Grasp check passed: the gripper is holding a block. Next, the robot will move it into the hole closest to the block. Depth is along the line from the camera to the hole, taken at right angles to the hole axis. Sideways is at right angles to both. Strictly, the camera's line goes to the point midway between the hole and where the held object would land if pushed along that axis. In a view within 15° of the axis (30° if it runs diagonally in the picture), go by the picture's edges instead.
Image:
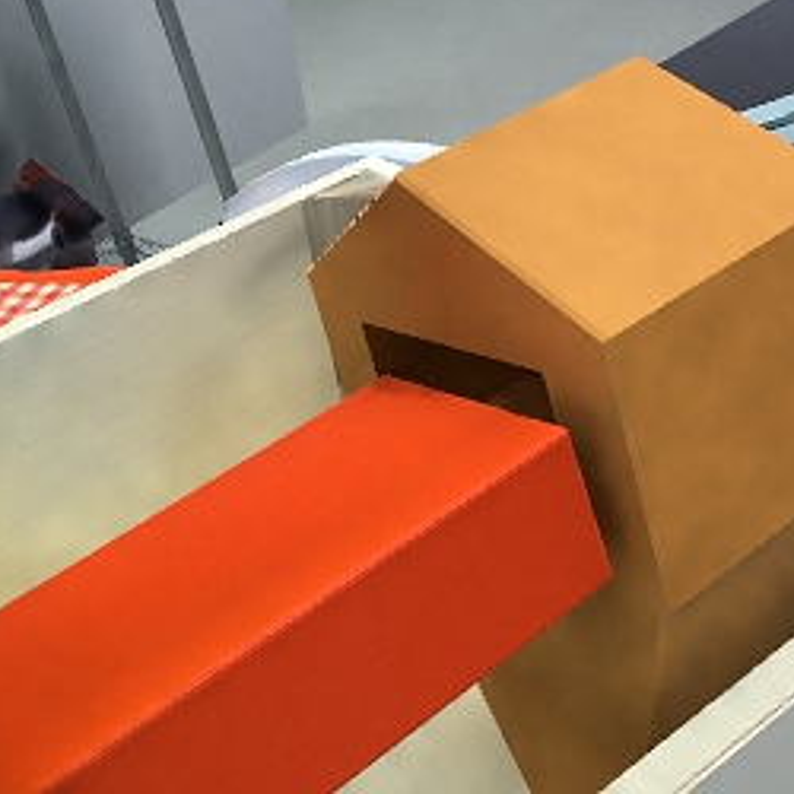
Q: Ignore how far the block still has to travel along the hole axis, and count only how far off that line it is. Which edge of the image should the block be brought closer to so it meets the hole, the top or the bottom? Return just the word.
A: top
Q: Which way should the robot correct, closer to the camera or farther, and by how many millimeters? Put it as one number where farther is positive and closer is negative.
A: +5.8 mm
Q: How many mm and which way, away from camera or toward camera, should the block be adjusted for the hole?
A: 5.8 mm away from the camera.
